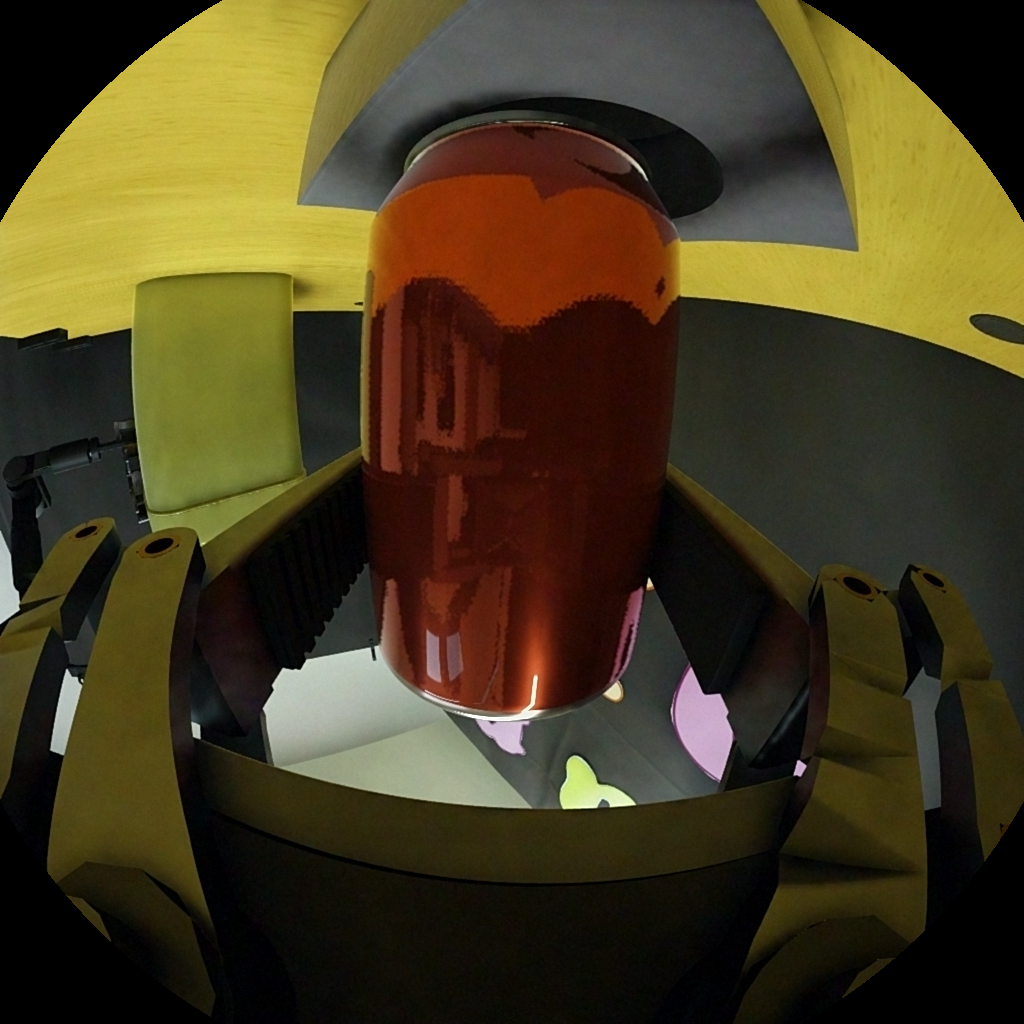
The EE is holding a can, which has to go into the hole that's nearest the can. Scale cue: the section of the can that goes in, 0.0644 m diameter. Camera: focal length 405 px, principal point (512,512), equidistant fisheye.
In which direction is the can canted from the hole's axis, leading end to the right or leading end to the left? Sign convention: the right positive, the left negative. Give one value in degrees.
-1.2
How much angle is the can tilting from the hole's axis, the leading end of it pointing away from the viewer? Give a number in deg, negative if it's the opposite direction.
4.1
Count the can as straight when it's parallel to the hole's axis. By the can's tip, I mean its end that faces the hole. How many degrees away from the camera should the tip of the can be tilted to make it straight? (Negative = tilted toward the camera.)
-4.1°
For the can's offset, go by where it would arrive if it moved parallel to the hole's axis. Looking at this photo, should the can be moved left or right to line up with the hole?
It should be moved right.
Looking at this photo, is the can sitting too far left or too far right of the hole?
It's sitting too far left.
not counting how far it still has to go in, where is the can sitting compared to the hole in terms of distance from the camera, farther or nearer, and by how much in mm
nearer, 3.9 mm
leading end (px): (528,178)
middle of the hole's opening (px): (574,177)
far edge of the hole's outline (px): (565,220)
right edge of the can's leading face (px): (648,190)
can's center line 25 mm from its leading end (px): (523,277)
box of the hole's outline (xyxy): [424, 97, 724, 223]
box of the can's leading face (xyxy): [405, 109, 651, 221]
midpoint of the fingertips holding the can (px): (513,477)
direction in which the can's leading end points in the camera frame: [0.05, -0.95, -0.31]
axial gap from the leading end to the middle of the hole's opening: 3.0 mm
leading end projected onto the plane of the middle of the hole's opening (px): (528,167)
